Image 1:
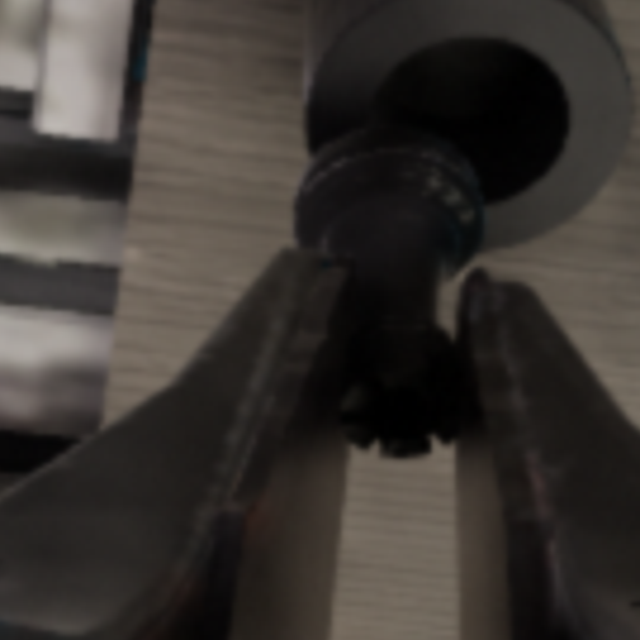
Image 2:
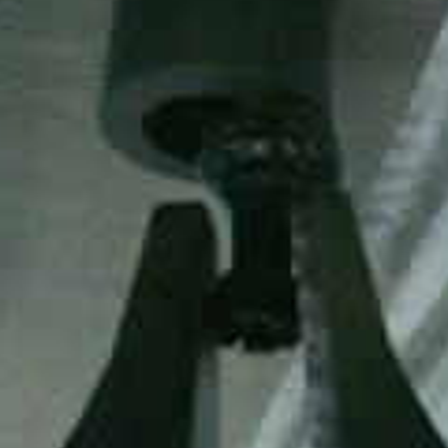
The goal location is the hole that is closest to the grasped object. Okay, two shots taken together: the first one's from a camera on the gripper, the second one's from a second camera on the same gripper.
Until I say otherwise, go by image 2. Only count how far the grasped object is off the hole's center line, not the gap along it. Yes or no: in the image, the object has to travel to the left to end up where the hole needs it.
Yes
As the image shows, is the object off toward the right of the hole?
Yes
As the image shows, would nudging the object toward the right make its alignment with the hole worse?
Yes
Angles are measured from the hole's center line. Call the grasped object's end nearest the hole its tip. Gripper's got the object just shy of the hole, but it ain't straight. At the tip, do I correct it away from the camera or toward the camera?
Toward
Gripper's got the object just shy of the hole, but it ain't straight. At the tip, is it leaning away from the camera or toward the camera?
Away
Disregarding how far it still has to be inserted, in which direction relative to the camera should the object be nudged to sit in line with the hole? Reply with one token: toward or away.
away
